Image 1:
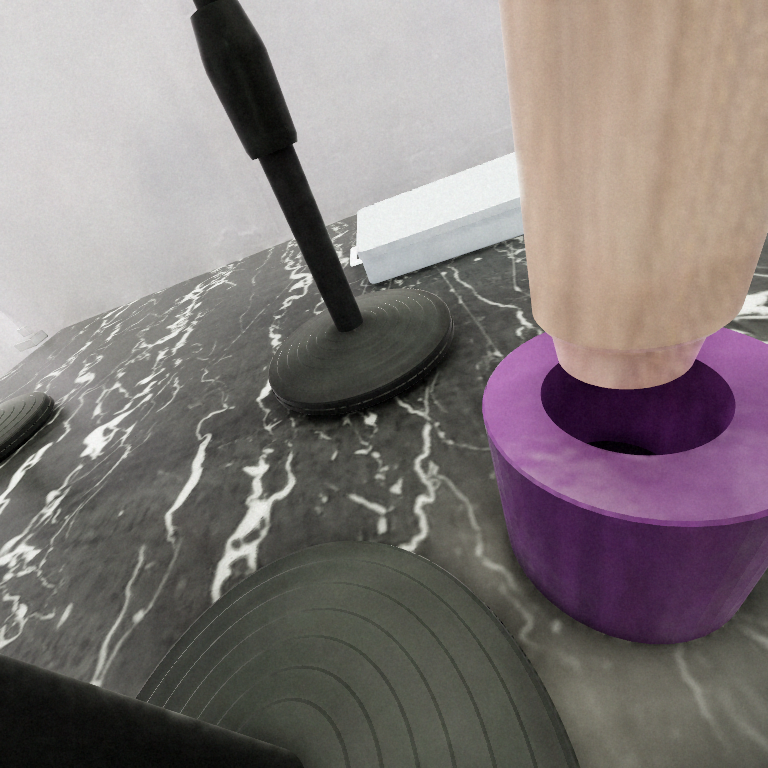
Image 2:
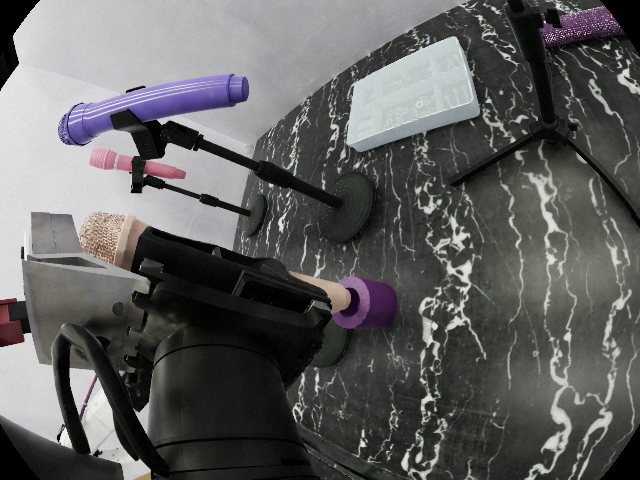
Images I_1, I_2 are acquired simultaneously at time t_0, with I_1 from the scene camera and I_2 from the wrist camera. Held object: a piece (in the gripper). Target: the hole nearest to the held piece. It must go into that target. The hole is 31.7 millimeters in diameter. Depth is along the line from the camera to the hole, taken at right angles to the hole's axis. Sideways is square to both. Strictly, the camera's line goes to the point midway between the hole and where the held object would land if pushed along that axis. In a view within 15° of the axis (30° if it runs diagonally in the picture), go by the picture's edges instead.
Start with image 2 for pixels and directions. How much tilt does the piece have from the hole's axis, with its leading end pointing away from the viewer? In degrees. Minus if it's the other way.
0
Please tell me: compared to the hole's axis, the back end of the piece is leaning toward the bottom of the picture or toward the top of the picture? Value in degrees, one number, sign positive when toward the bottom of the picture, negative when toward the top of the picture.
-1
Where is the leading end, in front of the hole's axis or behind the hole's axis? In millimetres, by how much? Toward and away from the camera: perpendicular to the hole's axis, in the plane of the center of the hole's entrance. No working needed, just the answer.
0.2 mm behind
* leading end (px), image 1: (620, 355)
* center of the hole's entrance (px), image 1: (627, 391)
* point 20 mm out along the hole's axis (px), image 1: (637, 304)
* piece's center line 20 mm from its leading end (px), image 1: (628, 256)
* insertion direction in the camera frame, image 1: [0.31, 0.75, 0.59]
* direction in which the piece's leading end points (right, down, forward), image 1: [0.31, 0.76, 0.58]
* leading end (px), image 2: (343, 299)
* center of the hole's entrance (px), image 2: (348, 302)
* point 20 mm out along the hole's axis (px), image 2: (334, 300)
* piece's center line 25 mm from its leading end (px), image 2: (325, 296)
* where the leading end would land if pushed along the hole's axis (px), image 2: (348, 299)
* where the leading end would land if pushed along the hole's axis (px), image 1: (617, 384)
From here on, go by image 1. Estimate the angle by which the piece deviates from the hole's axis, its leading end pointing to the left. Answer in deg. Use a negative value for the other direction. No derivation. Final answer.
-1
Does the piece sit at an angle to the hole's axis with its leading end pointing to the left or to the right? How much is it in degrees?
1° right
